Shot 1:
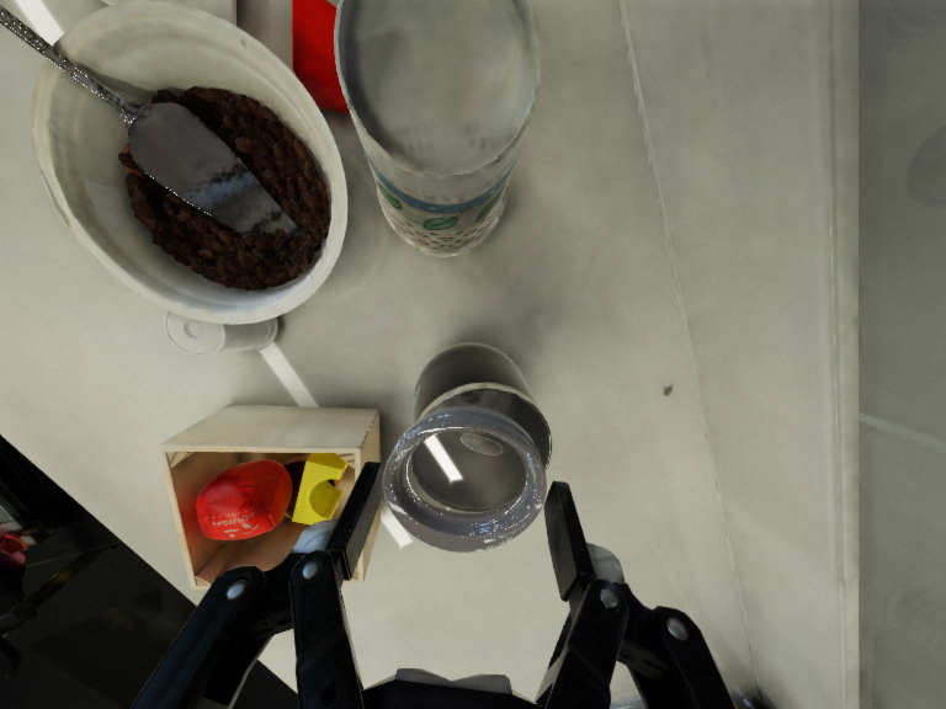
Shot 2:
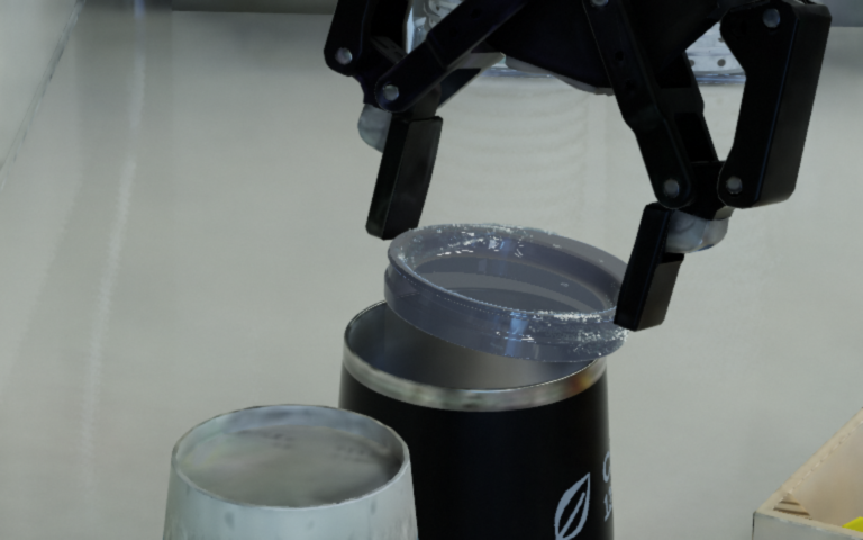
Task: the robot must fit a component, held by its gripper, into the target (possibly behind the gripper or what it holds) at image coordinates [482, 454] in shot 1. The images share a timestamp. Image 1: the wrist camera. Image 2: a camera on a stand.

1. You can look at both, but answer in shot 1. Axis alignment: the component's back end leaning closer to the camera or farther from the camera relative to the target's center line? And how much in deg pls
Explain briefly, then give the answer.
Leading end at (466, 465)
10 mm back along its center line: (465, 481)
If it were straight, that would be at (467, 479)
The difference has a component of 1.7 px farther from the camera
At about 1.72 px/mm, that's 1.7 / 1.72 = 1.0 mm
Its back end leans asin(1.0 / 10) = 6° that way, so its leading end points closer to the camera
Answer: Farther, 6°

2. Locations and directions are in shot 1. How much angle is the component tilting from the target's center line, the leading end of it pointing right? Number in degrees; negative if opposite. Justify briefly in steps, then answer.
Leading end at (466, 465)
10 mm back along its center line: (465, 481)
If it were straight, that would be at (467, 479)
The difference has a component of 2.8 px left
At about 2.08 px/mm, that's 2.8 / 2.08 = 1.3 mm
Its back end leans asin(1.3 / 10) = 7° that way, so its leading end points right
Answer: 7

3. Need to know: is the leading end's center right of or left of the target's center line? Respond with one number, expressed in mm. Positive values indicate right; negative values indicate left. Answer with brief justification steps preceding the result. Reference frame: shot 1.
Leading end at (466, 465), target at (482, 454)
Gap along the axis ≈ 8.5 mm
Pushed straight in, it lands at (464, 455)
Its miss has a component of 17.6 px left
Scale that way ≈ 1.83 px/mm
Offset = 17.6 / 1.83 = 9.6 mm
Answer: -9.6

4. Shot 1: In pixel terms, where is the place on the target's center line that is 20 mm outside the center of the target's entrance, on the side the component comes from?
(487, 480)

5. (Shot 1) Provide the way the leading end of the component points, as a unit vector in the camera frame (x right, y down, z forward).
[0.03, -0.38, 0.92]

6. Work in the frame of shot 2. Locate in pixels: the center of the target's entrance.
(474, 337)

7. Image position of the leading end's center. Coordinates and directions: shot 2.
(505, 316)

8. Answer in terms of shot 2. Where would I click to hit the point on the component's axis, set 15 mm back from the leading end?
(514, 270)

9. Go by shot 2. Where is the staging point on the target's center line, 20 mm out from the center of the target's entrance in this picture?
(476, 275)

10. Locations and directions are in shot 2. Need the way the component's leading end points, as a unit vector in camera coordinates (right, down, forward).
[-0.18, 0.93, 0.32]

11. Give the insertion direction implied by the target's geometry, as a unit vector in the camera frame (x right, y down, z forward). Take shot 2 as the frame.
[-0.02, 0.93, 0.37]

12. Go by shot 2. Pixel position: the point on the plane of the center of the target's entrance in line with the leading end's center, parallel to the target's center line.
(504, 343)
